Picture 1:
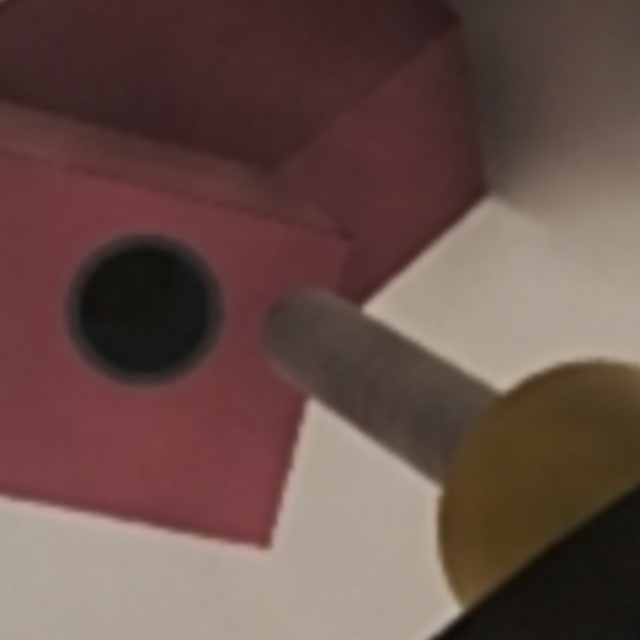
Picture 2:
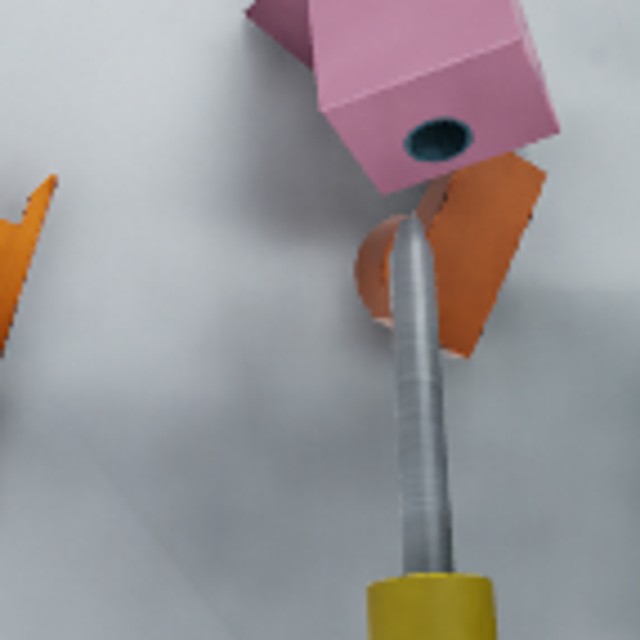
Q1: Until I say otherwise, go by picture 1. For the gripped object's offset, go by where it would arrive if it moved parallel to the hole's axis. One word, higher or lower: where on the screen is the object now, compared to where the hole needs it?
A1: higher
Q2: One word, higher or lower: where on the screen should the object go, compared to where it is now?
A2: lower
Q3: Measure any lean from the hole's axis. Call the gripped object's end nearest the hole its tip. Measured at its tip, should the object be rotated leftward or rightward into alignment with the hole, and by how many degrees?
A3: Rightward, 7°
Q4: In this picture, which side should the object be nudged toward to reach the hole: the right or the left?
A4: It should be nudged toward the left.
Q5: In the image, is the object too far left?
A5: No
